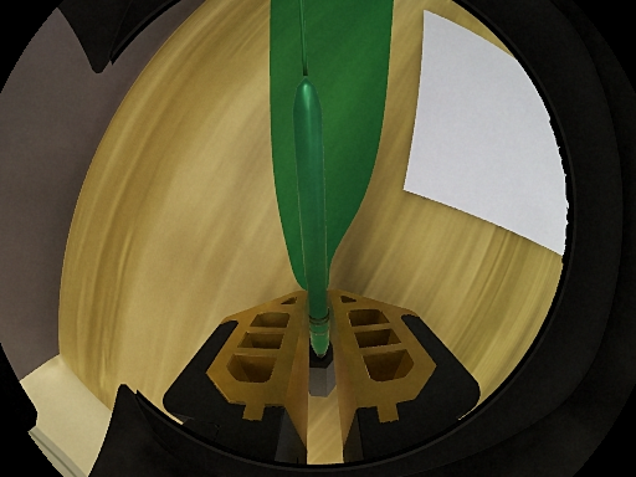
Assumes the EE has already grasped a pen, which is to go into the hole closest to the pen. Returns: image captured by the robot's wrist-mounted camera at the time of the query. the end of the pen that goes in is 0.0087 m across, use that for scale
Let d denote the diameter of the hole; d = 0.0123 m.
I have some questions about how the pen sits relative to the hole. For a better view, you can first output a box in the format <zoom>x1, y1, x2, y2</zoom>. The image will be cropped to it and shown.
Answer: <zoom>250, 300, 380, 430</zoom>
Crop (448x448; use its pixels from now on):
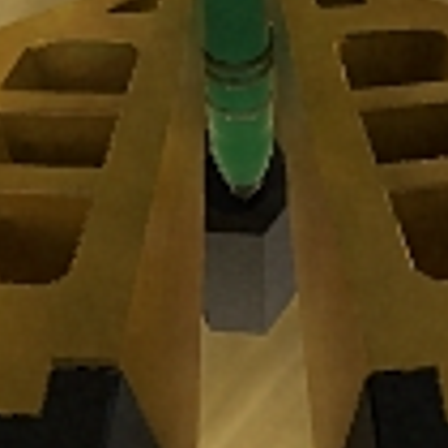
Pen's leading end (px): (245,194)
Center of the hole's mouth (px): (233,180)
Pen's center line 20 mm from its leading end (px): (241,129)
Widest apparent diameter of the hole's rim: 76 px
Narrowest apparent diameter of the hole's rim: 64 px
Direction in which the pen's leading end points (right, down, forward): [0.04, 0.83, 0.56]
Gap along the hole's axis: 1.3 mm
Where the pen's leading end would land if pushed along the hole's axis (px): (245,198)
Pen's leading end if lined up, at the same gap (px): (232,177)

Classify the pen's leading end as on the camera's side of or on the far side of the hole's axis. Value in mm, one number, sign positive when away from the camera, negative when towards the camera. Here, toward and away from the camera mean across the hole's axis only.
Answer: -3.4
